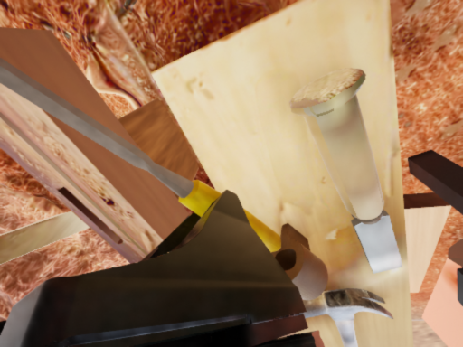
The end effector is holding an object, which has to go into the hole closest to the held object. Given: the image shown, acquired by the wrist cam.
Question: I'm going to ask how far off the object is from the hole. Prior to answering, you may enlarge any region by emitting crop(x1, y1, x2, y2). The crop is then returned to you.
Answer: crop(220, 200, 320, 300)
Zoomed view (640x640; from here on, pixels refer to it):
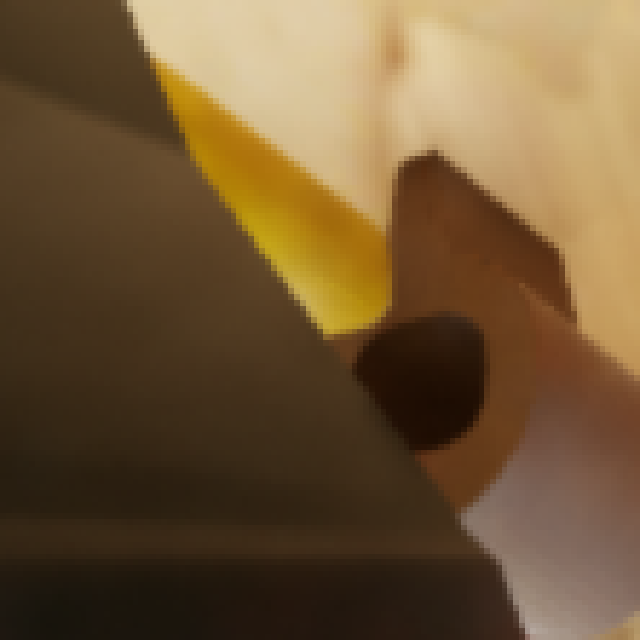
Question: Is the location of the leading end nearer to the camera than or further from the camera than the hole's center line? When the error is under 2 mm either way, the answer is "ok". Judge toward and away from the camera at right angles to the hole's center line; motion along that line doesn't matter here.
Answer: further
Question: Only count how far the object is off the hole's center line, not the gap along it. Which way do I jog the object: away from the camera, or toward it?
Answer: toward
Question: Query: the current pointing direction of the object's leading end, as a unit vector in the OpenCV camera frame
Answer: [0.64, 0.53, 0.56]
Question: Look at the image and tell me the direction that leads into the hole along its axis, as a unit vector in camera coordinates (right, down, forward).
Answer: [0.73, 0.60, 0.31]
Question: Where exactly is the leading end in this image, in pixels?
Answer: (343, 288)
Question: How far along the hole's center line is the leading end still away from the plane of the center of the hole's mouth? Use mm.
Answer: 12.9 mm
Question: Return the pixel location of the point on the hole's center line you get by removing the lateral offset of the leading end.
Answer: (358, 344)
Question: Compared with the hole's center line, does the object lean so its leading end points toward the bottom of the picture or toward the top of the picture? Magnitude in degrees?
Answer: 3 degrees up
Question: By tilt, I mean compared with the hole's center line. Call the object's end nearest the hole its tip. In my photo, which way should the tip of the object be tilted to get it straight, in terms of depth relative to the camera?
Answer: Toward the camera
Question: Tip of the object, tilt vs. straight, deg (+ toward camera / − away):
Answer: -15°
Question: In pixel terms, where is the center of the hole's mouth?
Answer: (414, 384)
